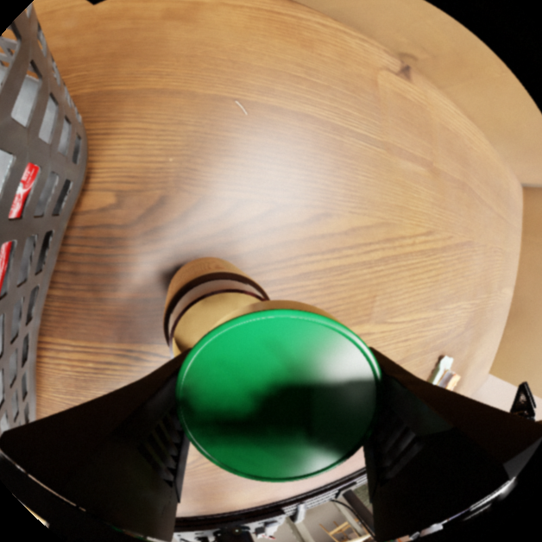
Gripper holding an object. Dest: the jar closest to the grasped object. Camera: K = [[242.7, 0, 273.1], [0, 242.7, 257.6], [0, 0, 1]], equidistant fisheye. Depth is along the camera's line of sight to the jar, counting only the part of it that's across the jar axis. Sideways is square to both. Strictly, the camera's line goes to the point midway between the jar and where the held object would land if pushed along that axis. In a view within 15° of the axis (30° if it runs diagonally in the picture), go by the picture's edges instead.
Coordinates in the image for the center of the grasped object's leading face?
(278, 386)

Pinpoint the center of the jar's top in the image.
(229, 345)

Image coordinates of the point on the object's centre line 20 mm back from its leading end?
(280, 414)

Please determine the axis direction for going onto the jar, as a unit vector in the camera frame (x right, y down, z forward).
[-0.37, -0.15, 0.92]

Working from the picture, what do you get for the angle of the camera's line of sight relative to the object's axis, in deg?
26°

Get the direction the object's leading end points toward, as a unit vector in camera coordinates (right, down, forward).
[-0.01, 0.07, 1.00]

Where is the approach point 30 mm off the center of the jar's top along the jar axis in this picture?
(245, 381)

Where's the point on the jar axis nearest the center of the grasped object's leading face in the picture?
(251, 392)

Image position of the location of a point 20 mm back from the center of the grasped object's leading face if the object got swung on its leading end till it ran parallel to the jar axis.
(303, 420)

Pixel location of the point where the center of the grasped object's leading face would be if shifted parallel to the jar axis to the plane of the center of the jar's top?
(250, 342)

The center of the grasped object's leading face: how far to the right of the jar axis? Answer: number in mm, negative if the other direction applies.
10

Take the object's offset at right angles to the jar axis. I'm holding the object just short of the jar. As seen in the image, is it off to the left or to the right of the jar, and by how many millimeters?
To the right, 10 mm

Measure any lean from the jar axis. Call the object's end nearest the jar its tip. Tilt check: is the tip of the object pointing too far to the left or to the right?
right

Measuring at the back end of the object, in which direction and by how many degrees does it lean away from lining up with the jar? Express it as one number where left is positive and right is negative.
+14°

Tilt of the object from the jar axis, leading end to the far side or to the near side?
Far side

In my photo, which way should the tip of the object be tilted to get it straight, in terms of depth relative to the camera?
Toward the camera
